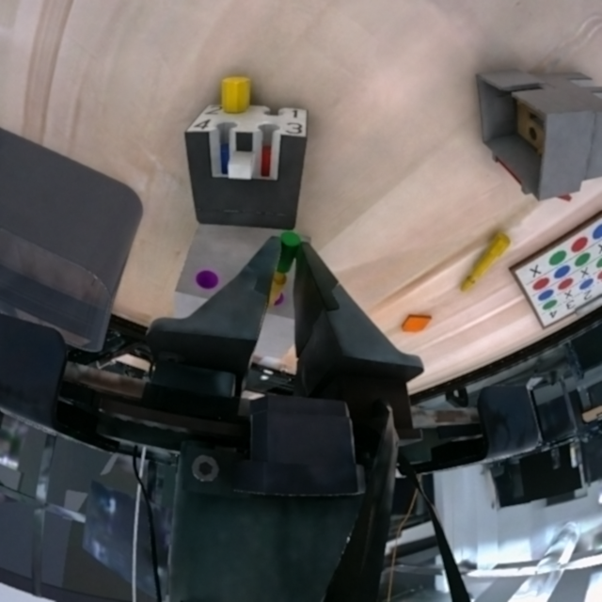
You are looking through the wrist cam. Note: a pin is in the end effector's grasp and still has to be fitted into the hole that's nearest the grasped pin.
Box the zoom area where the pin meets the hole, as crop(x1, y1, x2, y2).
crop(210, 260, 310, 360)
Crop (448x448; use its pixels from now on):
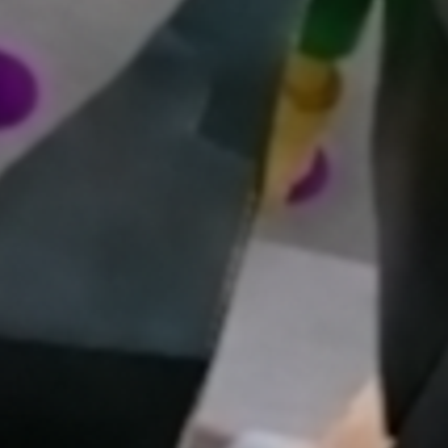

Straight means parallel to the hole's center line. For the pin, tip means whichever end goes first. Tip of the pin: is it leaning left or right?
Right.

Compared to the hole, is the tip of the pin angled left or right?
Right.

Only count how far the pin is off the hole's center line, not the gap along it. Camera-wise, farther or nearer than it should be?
Nearer

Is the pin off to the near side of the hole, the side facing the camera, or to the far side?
near

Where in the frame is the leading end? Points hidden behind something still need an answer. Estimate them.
(263, 209)

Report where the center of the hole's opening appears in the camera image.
(280, 160)

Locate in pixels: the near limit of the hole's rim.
(262, 192)

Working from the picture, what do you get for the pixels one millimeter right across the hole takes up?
7.3

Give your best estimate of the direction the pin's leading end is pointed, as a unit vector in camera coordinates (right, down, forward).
[-0.25, 0.56, 0.79]

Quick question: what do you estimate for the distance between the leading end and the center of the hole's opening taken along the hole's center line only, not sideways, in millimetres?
0.8 mm

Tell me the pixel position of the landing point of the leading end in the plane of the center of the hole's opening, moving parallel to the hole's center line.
(262, 213)

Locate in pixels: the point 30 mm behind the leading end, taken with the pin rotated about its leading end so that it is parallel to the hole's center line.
(337, 75)

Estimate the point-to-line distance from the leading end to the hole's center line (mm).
9.3 mm
